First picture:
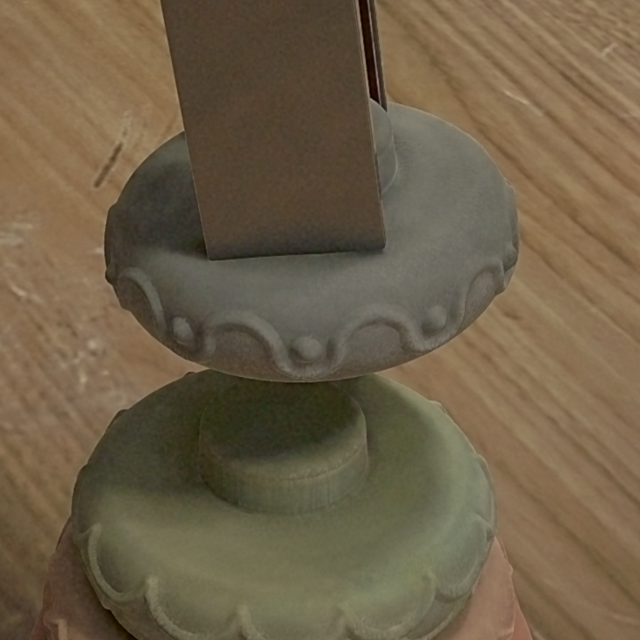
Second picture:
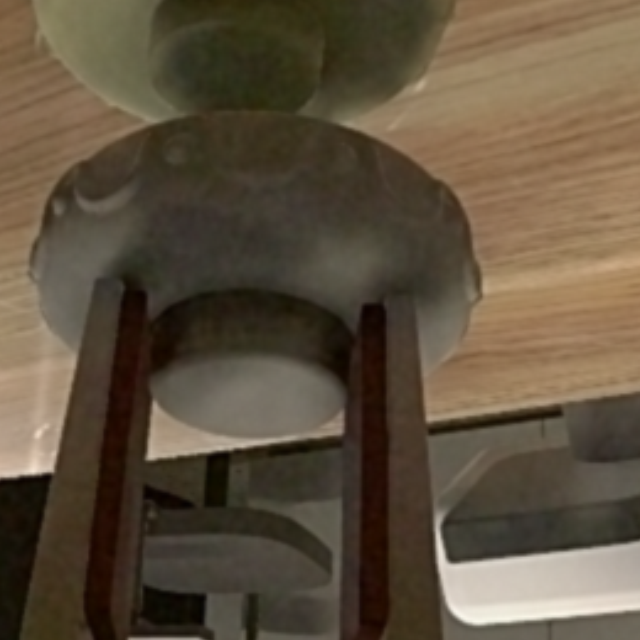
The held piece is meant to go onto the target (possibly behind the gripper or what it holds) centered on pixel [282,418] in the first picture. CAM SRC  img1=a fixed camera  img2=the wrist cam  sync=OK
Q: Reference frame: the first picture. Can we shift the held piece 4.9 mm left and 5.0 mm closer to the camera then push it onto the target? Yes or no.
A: No. Swing the held piece's tail end 4 deg right, pivoting on its leading end. Then make that move, and slide it straight on.
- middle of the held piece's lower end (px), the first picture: (314, 279)
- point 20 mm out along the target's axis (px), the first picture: (281, 312)
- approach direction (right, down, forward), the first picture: [0.03, 0.82, 0.57]
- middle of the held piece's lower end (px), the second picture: (258, 230)
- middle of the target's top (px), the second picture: (232, 81)
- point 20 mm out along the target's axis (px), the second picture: (222, 194)
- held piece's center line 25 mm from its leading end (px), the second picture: (248, 389)
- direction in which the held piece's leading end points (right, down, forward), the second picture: [0.04, -0.88, 0.48]
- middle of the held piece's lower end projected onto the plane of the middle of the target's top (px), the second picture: (266, 102)
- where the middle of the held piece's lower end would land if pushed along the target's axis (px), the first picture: (314, 398)
